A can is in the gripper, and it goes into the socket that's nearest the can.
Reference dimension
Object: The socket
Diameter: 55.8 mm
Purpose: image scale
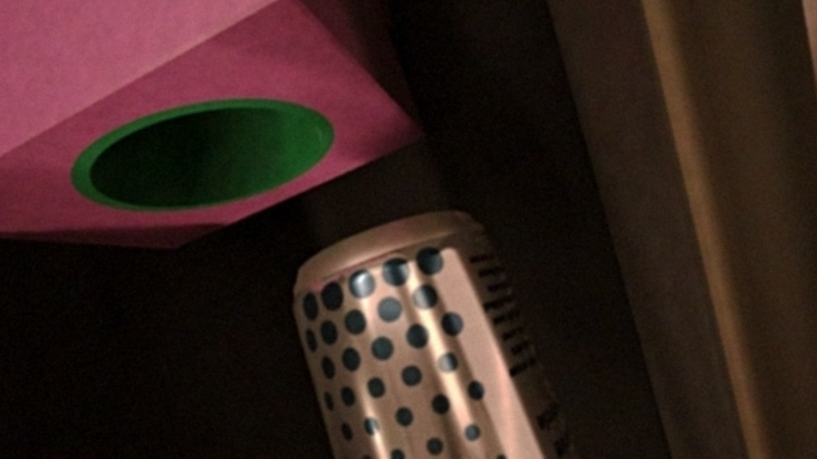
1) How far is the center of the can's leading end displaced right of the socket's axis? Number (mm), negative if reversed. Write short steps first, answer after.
Leading end at (384, 244), socket at (216, 164)
Gap along the axis ≈ 33.1 mm
Pushed straight in, it lands at (346, 129)
Its miss has a component of 134.0 px right
Scale that way ≈ 3.86 px/mm
Offset = 134.0 / 3.86 = 34.7 mm
So: +34.7
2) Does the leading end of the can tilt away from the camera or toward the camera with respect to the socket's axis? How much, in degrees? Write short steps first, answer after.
If it were straight, the can would be seen about 80° from end-on
It's seen about 79° from end-on
Its tail end leans 80 - 79 = 1° toward the camera, so its leading end points away from the camera
So: Away, 1°
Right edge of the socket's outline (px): (321, 137)
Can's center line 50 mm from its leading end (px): (451, 442)
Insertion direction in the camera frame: [-0.32, -0.93, 0.19]
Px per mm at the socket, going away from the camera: 1.7
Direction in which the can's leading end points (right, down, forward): [-0.32, -0.92, 0.21]
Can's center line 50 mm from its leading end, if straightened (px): (450, 440)
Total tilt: 1°
